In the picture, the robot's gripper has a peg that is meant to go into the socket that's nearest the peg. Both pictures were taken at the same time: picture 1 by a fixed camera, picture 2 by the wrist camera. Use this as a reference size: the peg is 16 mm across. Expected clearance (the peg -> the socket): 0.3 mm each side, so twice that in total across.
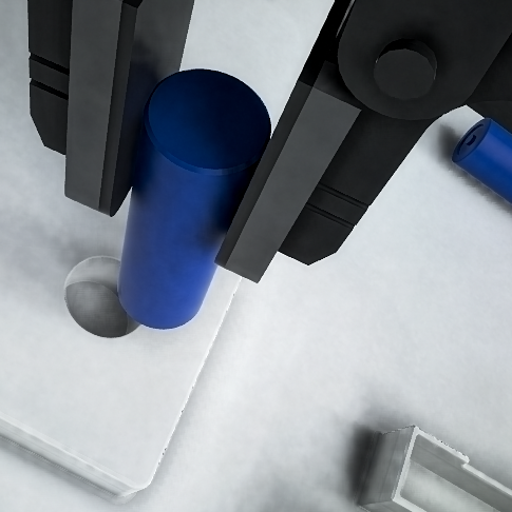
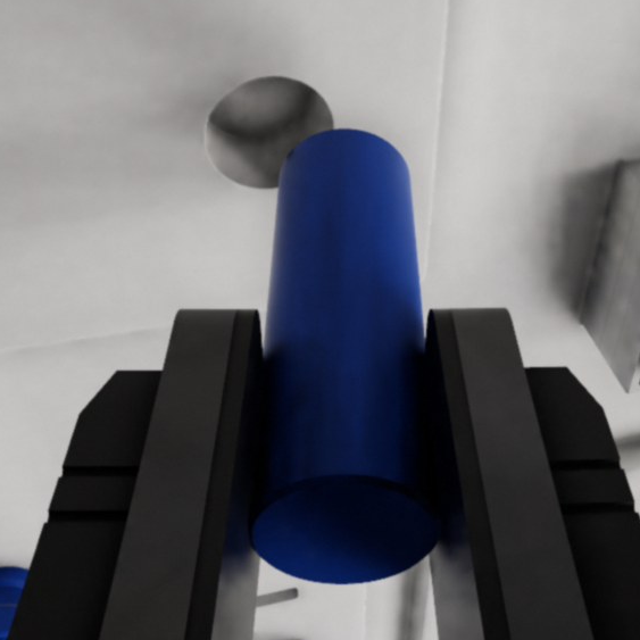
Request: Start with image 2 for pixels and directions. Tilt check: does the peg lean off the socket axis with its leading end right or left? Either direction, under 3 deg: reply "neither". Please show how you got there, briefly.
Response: Leading end at [345, 182]
30 mm back along its center line: [344, 364]
If it were straight, that would be at [414, 352]
The difference has a component of 70.0 px left
At about 10.23 px/mm, that's 70.0 / 10.23 = 6.8 mm
Its rear end leans asin(6.8 / 30) = 13° that way, so its leading end points right
So: right

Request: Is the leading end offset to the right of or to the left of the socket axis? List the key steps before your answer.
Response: Leading end at [345, 182], socket at [270, 135]
Gap along the axis ≈ 13.0 mm
Pushed straight in, it lands at [322, 127]
Its miss has a component of 51.8 px right
Scale that way ≈ 7.56 px/mm
Offset = 51.8 / 7.56 = 6.9 mm
So: right

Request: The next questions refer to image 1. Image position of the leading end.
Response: [160, 290]

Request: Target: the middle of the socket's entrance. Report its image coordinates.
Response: [107, 296]

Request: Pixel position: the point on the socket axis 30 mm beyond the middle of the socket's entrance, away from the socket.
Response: [158, 232]

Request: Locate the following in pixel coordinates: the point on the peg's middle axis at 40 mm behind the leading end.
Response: [196, 161]

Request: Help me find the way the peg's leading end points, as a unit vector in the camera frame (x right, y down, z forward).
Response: [-0.15, 0.37, 0.92]

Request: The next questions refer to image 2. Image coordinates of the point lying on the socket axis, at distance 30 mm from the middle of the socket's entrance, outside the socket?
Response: [317, 280]

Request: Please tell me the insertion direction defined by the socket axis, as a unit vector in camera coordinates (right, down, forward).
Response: [-0.26, -0.63, 0.73]

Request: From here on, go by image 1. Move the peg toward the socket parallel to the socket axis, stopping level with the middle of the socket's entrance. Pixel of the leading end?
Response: [138, 313]
